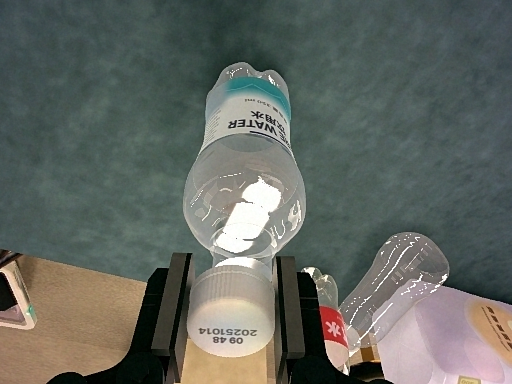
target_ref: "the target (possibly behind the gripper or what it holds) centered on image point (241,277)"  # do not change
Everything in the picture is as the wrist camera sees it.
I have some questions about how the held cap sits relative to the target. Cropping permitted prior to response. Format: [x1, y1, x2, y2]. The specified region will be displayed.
[130, 170, 320, 360]
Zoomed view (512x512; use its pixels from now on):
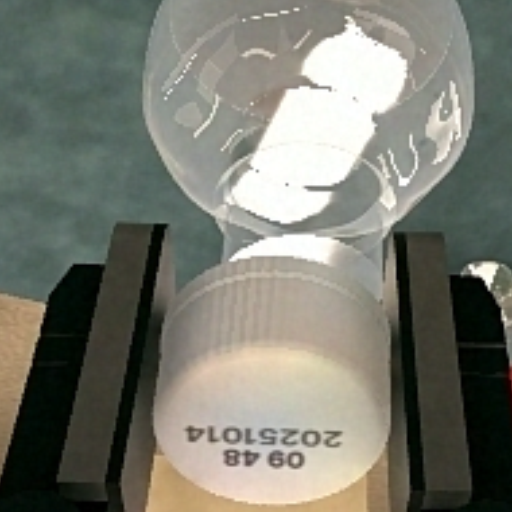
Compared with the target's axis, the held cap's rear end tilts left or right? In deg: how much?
0.0°
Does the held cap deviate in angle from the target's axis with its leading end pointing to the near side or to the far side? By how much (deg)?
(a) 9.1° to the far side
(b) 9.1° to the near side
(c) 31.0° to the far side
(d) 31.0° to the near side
a
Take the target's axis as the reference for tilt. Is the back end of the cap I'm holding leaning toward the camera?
Yes.
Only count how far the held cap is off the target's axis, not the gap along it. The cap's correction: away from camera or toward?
Away from the camera.
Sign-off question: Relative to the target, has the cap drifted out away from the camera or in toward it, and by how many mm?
In toward the camera, 10.7 mm
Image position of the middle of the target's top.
[301, 288]
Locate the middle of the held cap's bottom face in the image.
[276, 341]
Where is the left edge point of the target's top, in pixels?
[218, 285]
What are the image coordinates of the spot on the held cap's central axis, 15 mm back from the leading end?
[271, 433]
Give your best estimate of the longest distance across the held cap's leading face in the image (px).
229 px
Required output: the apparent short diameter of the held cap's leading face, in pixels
165 px
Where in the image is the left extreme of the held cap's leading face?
[161, 336]
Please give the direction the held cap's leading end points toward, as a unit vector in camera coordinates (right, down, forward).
[-0.01, -0.51, 0.86]
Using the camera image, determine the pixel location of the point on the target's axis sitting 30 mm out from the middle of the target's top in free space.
[294, 475]
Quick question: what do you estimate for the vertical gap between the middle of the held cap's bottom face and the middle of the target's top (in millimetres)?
17.1 mm
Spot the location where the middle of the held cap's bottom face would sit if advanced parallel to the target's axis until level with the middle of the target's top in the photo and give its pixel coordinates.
[282, 241]
